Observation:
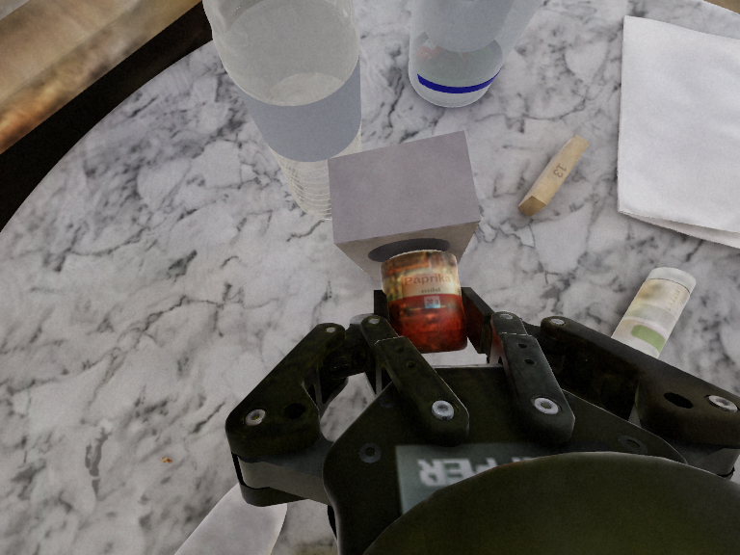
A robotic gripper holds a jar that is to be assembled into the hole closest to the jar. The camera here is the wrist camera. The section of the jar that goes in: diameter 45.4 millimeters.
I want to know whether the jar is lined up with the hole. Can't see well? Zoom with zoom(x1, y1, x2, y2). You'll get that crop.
zoom(310, 160, 520, 370)
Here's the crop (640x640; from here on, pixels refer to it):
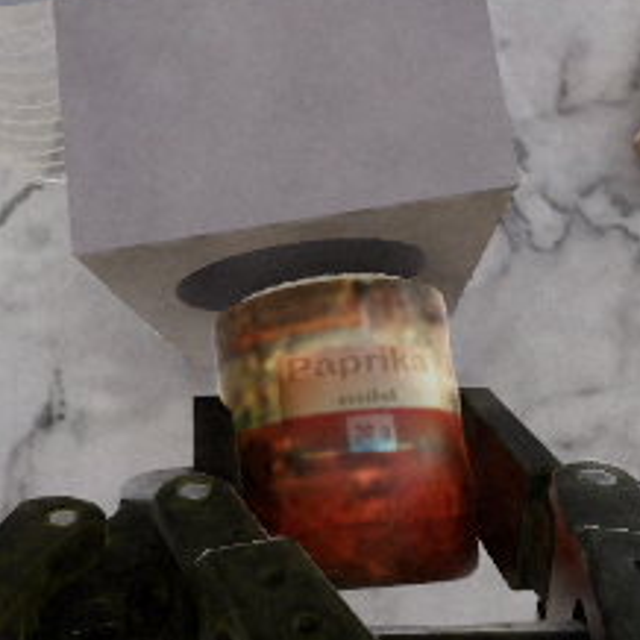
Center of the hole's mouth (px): (300, 280)
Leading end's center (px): (324, 303)
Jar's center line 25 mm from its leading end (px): (340, 427)
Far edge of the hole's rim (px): (305, 309)
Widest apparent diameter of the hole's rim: 254 px
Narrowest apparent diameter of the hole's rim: 67 px
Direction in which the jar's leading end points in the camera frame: [-0.08, -0.96, 0.26]
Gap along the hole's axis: 1.9 mm
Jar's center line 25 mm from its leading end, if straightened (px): (340, 428)
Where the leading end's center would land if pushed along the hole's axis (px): (322, 294)
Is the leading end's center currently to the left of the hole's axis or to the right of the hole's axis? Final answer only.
Right
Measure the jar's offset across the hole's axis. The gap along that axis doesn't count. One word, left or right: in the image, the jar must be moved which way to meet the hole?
left
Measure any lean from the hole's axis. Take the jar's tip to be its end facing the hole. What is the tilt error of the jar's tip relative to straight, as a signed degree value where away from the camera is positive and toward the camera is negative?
+4°
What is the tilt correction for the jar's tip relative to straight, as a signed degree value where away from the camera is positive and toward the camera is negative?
-4°
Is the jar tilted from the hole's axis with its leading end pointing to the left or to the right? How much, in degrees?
0°
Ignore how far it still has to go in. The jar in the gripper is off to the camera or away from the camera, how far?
Away from the camera, 12.6 mm.
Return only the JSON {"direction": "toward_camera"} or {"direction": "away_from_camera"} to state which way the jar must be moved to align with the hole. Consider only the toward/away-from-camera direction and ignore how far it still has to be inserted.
{"direction": "toward_camera"}
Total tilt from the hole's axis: 4°
